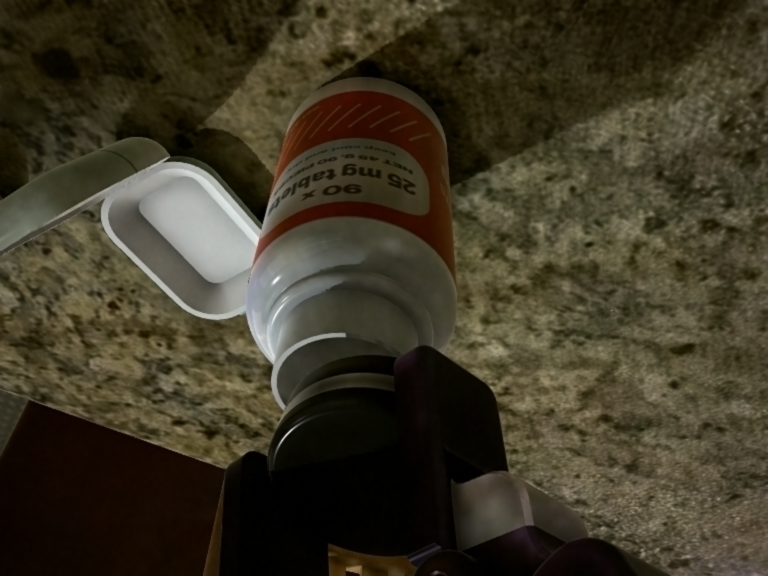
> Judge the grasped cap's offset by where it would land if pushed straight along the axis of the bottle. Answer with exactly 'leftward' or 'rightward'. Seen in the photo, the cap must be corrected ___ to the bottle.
leftward

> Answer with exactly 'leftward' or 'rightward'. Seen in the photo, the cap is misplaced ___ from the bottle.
rightward

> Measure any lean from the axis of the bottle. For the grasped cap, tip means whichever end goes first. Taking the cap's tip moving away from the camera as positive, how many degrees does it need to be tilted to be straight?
-6.1°

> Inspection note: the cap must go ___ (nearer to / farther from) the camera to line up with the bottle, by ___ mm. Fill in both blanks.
Farther from, 3 mm

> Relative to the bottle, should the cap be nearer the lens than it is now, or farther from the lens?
Farther

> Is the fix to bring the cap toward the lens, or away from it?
Away from the lens, 3 mm.

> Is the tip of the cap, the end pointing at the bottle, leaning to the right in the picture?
Yes

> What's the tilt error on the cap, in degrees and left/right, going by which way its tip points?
8.5° right
